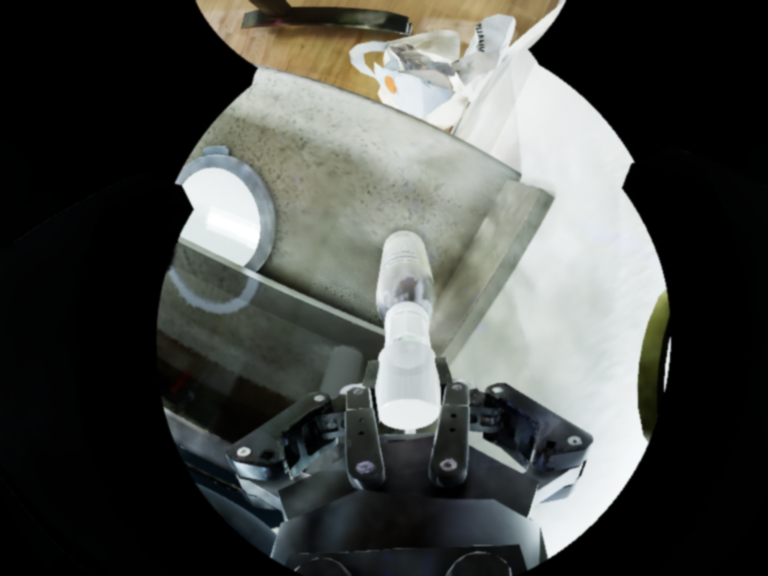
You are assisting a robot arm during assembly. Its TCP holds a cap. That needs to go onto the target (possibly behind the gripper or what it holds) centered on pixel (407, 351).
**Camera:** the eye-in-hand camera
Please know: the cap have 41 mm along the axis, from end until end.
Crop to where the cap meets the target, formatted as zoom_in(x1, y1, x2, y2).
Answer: zoom_in(320, 280, 480, 440)
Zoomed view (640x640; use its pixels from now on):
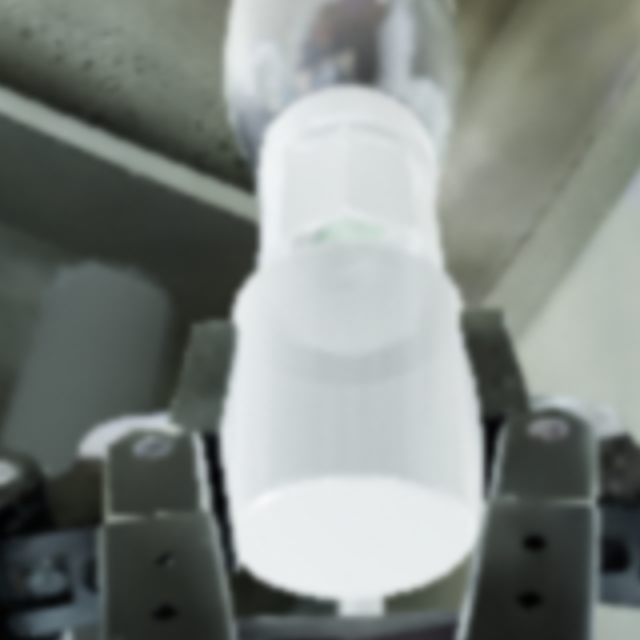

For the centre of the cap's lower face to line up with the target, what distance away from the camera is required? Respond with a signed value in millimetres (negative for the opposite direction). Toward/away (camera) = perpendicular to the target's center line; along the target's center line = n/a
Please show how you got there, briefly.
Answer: Leading end at [348, 320], target at [350, 286]
Gap along the axis ≈ 6.6 mm
Pushed straight on, it lands at [347, 294]
Its miss has a component of 8.0 px further from the camera
Scale that way ≈ 4.91 px/mm
Offset = 8.0 / 4.91 = 1.6 mm
Final answer: -1.6

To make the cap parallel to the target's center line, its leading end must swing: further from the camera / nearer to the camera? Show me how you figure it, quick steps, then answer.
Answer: If it were straight, the cap would be seen about 39° from end-on
It's seen about 49° from end-on
Its back end leans 49 - 39 = 10° further from the camera, so its leading end points nearer to the camera
Final answer: Further
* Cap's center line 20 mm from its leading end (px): [351, 422]
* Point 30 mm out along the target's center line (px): [353, 414]
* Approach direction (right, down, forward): [0.05, -0.42, 0.90]
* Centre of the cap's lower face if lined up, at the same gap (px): [350, 312]
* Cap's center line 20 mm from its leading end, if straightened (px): [350, 406]
